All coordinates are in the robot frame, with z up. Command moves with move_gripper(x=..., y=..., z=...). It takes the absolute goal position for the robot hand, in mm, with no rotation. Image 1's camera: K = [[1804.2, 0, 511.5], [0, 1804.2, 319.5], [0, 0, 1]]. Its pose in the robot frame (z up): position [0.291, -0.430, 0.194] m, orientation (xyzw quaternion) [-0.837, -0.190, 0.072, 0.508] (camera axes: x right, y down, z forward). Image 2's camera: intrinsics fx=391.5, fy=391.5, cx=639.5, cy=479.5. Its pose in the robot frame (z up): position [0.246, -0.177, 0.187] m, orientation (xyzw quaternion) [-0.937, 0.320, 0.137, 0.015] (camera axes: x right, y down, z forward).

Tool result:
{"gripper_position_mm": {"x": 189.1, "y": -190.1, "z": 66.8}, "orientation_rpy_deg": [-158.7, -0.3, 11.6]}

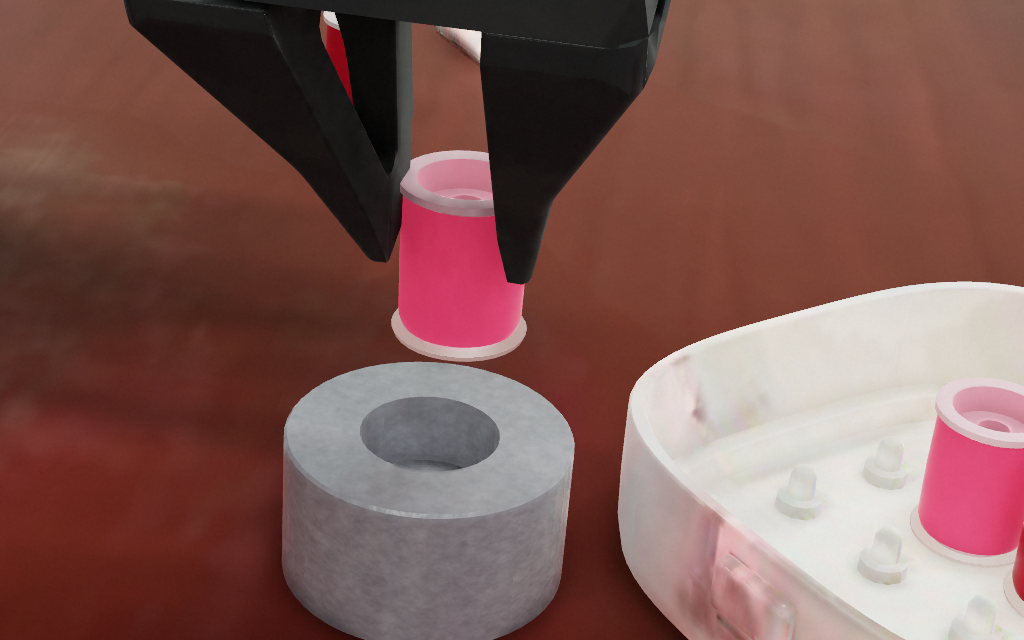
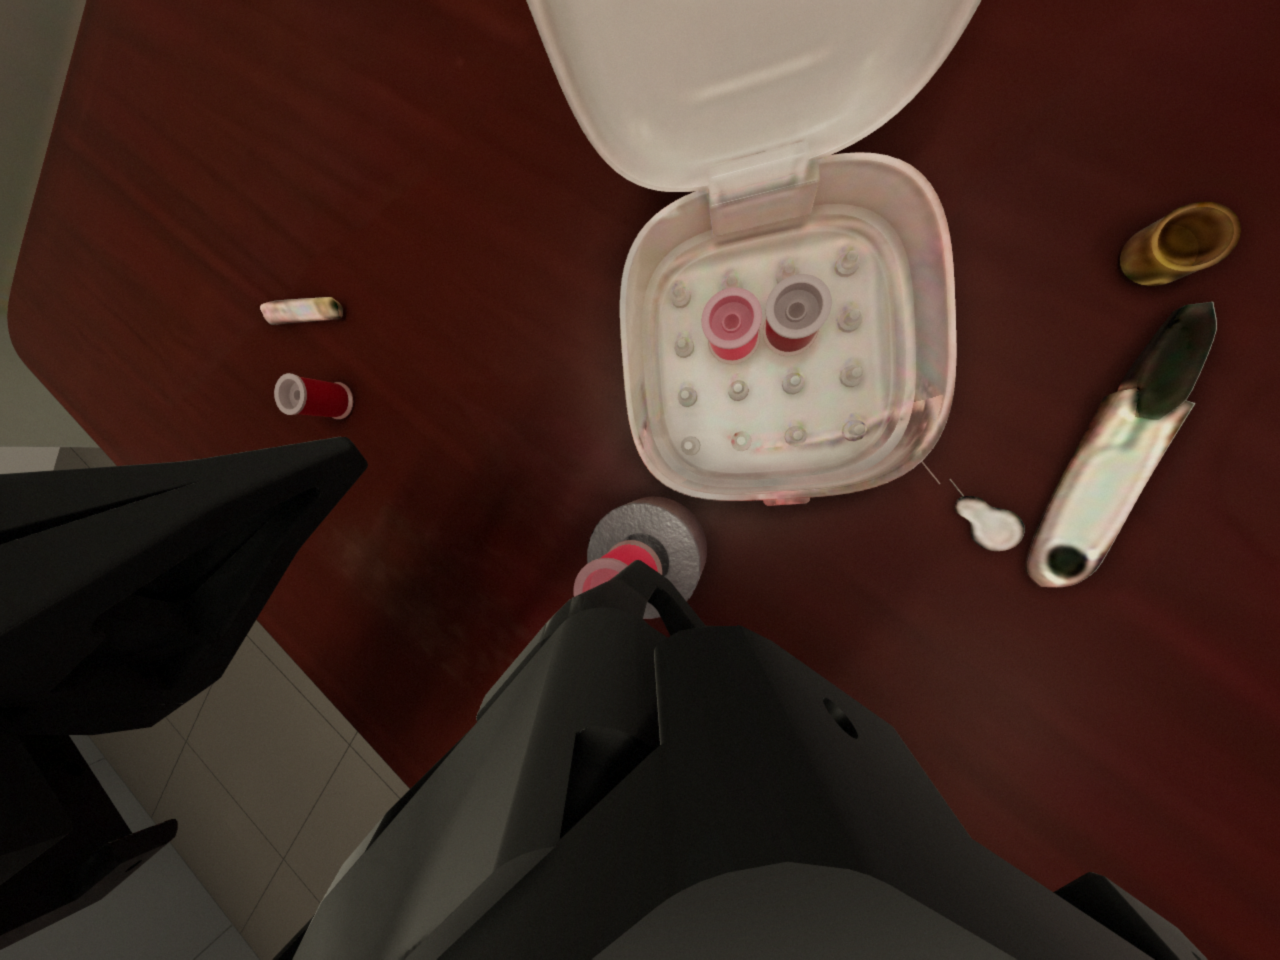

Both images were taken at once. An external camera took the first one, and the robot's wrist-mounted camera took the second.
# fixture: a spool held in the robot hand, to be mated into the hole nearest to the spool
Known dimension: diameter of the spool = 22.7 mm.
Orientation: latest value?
[-158.7, -0.3, 11.6]
